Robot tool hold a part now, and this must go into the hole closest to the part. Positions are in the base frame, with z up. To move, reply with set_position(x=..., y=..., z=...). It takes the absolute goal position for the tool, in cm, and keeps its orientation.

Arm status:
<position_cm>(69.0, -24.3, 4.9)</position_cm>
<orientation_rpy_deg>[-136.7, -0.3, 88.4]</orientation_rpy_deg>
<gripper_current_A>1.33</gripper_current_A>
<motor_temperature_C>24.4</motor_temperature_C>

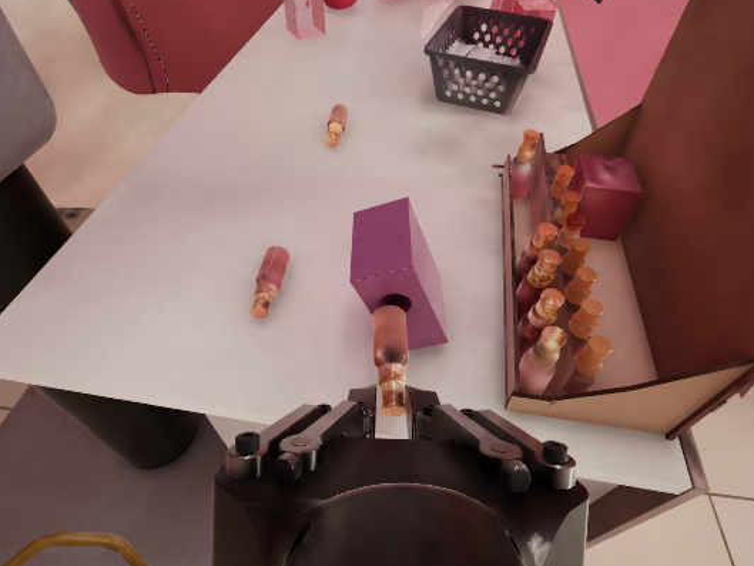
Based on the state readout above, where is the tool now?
(69.0, -24.3, 4.9)
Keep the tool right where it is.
set_position(x=69.0, y=-24.3, z=4.9)
